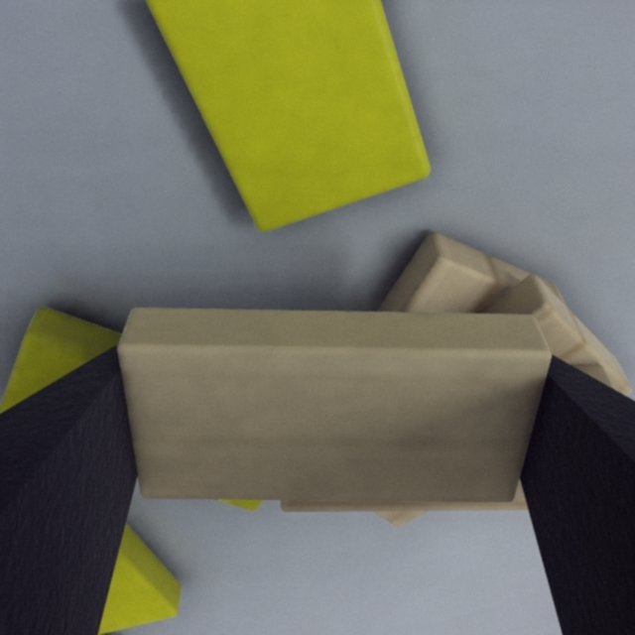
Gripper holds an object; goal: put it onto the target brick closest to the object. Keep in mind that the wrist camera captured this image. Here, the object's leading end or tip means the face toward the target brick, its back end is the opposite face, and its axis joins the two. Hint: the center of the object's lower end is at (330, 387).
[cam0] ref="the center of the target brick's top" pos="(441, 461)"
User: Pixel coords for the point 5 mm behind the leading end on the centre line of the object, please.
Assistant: (331, 419)
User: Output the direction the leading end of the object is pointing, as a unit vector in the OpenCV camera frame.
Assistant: [-0.01, -0.56, 0.83]
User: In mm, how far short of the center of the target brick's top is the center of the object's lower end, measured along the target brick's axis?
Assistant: 3 mm
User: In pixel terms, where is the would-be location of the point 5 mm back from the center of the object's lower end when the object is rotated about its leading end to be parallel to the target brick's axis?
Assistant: (332, 422)
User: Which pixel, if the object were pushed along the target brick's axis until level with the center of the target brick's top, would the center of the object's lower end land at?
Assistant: (329, 368)
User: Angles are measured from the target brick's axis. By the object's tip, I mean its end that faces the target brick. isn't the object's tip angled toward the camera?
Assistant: no
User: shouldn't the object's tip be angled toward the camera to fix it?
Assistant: yes
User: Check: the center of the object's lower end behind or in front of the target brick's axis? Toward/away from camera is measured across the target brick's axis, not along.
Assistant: In front
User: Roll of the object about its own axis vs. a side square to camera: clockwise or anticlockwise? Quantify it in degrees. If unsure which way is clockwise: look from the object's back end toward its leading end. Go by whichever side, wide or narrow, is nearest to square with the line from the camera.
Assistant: 4° clockwise
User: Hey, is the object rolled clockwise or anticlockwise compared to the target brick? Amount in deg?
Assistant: 0°
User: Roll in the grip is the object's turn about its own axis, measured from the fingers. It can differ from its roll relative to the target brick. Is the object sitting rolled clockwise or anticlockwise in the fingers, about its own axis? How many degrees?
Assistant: 0°
